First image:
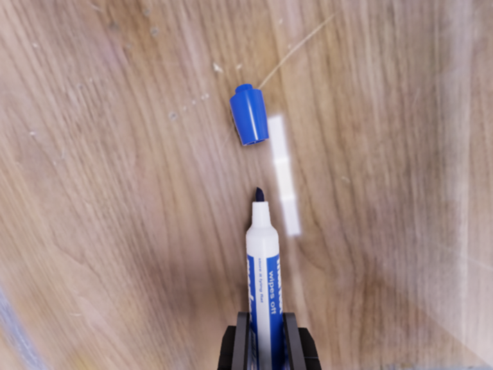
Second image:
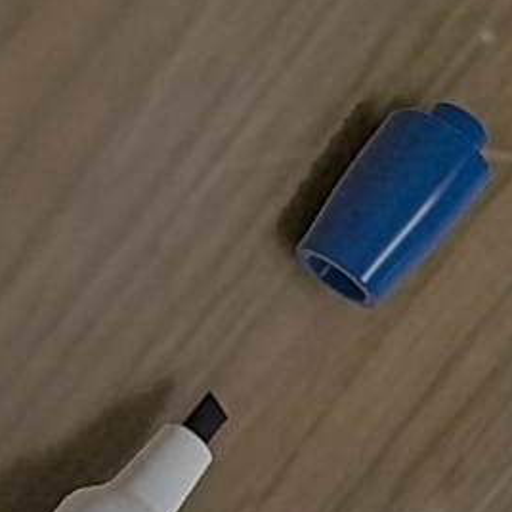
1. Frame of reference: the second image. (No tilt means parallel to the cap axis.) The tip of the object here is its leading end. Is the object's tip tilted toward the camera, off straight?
No.
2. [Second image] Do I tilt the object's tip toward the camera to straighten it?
Yes.
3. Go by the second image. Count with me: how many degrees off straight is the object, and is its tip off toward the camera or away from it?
17 degrees, away from the camera.
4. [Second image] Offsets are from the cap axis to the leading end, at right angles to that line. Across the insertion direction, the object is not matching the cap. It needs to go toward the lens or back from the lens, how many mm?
Back from the lens, 3 mm.
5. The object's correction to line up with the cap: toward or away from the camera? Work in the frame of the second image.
Away
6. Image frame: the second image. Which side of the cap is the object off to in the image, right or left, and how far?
Left, 3 mm
